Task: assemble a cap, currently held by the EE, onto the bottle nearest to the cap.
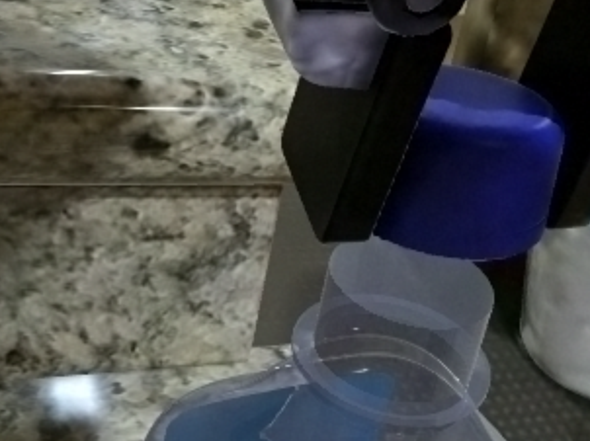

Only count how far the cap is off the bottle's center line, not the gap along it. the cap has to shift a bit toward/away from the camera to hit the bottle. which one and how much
toward, 1.5 mm

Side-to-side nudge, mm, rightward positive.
-1.4 mm

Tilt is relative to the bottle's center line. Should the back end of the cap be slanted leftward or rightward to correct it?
It should be slanted rightward.

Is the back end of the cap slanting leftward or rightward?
It slants leftward.

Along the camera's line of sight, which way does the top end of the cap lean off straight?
Away from the camera

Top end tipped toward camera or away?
away
